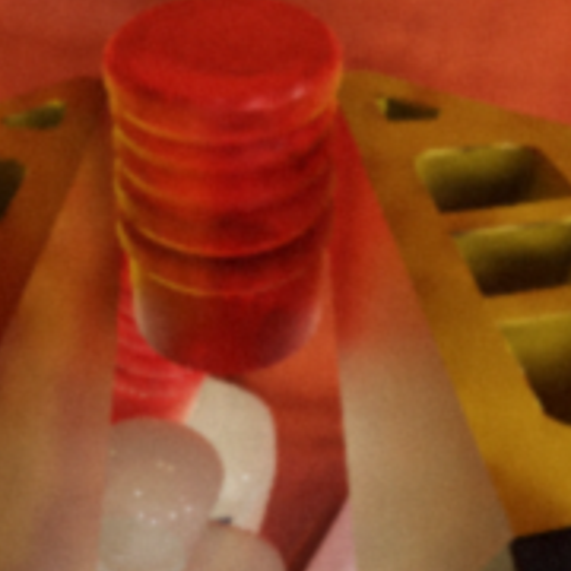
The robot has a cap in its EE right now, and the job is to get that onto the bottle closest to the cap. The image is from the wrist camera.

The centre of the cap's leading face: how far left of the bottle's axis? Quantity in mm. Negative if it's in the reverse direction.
-3
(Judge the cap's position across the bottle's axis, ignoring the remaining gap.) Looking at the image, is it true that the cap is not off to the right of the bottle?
No
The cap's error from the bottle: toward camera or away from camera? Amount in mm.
Away from camera, 3 mm.
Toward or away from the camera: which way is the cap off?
Away from the camera
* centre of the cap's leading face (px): (227, 311)
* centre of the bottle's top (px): (155, 468)
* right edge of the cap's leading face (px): (319, 320)
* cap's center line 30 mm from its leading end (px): (223, 98)
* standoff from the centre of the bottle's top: 32 mm
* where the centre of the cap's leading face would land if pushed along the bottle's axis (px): (181, 456)
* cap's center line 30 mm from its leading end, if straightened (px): (287, 103)
